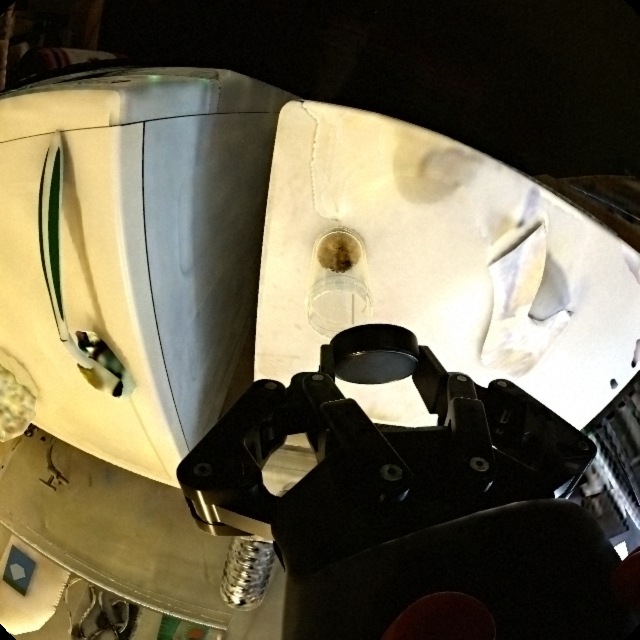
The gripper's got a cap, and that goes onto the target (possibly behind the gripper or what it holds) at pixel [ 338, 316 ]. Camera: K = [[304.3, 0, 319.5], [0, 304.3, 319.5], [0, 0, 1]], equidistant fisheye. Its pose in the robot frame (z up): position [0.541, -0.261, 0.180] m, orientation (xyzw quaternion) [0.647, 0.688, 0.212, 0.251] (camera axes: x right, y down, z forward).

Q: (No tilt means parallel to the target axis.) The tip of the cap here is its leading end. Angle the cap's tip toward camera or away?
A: away
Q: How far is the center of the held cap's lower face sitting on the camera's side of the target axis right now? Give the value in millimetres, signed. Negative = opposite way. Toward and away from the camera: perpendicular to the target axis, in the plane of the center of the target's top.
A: +3.2
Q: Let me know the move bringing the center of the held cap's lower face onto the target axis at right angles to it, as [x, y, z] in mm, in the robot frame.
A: [5.9, -20.0, 0.0]
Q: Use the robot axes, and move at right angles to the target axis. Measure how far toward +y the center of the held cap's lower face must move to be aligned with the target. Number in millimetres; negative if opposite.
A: -20.0
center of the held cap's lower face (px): (373, 346)
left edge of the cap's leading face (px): (329, 347)
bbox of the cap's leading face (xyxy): [329, 323, 417, 363]
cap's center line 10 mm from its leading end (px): (374, 362)
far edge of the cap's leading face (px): (371, 363)
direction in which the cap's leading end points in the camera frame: [0.03, -0.85, 0.52]
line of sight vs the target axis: 37°
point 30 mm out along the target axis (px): (337, 348)
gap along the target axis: 32.4 mm
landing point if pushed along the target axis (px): (370, 311)
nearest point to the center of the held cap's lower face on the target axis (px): (337, 351)
